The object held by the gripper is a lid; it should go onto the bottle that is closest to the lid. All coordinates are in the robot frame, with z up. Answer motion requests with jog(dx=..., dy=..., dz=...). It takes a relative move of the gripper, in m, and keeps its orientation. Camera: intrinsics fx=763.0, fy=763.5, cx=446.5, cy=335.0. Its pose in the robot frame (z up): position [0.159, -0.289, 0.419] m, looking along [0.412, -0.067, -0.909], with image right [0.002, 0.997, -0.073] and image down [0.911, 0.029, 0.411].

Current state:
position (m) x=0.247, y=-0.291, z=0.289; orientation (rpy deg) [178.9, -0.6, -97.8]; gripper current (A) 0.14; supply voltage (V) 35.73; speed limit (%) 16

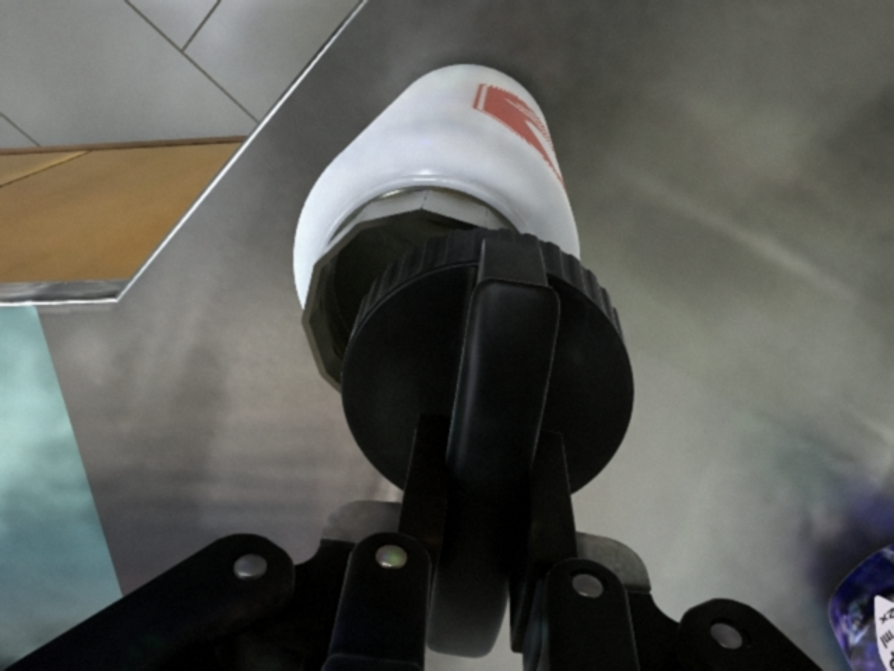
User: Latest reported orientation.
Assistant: [178.9, -0.6, -97.8]
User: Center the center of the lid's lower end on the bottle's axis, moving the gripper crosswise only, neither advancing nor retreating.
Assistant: jog(dx=-0.006, dy=-0.018, dz=0.000)
